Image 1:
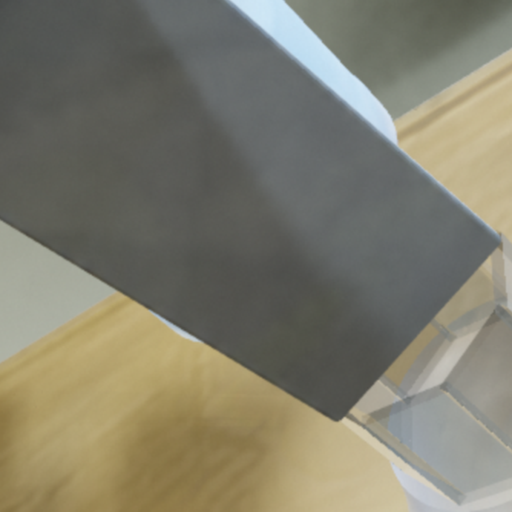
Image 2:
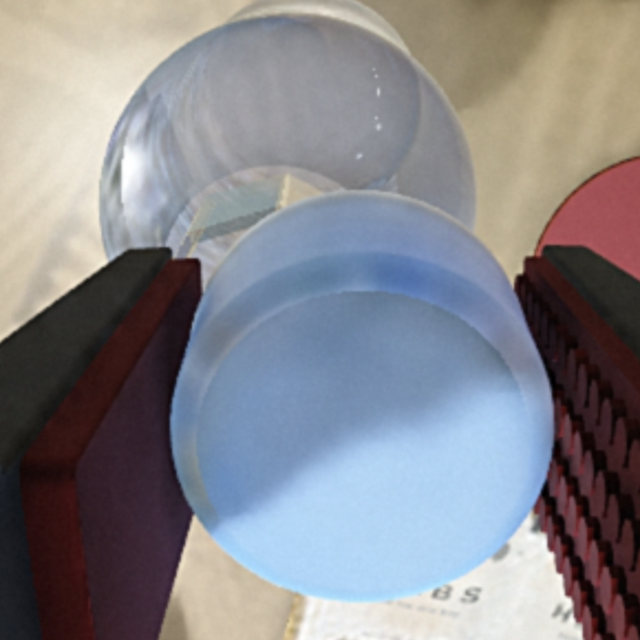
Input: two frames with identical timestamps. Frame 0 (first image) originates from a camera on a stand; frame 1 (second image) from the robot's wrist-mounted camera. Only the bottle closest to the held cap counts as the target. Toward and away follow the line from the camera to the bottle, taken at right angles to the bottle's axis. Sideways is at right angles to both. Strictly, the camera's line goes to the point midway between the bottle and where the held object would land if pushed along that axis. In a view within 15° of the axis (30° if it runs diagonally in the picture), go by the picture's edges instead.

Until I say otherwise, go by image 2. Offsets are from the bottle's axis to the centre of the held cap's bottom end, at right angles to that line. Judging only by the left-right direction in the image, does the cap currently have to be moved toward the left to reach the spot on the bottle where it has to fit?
Yes

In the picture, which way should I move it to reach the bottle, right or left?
left

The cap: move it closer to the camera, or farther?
Farther

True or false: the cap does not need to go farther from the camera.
False
